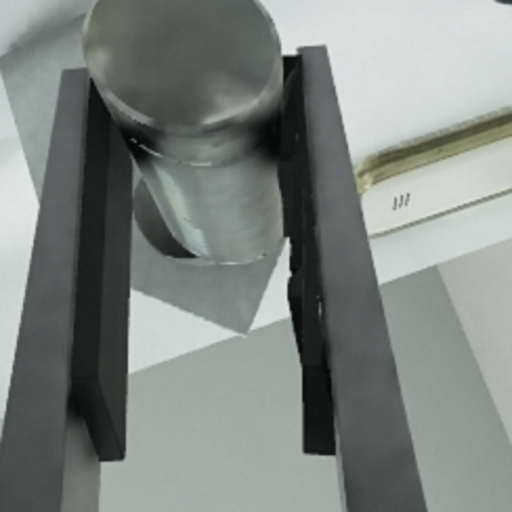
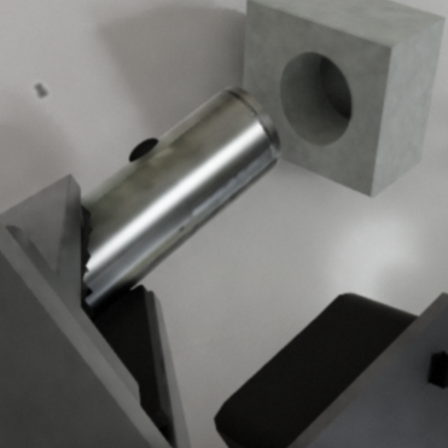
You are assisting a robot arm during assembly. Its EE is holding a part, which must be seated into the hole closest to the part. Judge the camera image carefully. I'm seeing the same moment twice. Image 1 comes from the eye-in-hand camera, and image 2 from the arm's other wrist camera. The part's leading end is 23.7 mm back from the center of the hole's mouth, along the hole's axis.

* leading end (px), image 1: (224, 211)
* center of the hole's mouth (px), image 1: (193, 209)
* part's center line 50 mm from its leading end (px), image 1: (208, 118)
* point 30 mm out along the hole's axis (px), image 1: (222, 215)
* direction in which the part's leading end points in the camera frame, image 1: [0.10, 0.30, 0.95]
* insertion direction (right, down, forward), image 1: [-0.14, 0.01, 0.99]
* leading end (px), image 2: (253, 127)
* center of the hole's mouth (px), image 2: (315, 100)
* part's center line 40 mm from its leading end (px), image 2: (116, 230)
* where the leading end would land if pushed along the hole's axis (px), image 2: (311, 94)
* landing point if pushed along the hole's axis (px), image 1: (201, 207)
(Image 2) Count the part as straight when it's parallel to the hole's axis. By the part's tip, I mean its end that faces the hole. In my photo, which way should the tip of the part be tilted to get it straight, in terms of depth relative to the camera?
Away from the camera
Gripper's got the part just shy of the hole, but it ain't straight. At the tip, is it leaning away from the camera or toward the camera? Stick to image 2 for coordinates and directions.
Toward
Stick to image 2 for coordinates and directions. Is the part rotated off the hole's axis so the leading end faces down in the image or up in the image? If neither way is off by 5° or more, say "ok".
up
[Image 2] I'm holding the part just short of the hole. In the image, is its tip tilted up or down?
Up
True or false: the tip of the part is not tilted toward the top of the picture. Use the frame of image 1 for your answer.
True
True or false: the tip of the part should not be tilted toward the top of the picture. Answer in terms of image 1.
False
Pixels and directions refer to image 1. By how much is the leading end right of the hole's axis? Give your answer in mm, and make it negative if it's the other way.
1.6
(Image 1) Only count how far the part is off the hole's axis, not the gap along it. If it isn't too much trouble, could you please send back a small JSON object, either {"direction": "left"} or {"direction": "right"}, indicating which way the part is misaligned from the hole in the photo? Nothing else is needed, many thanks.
{"direction": "right"}
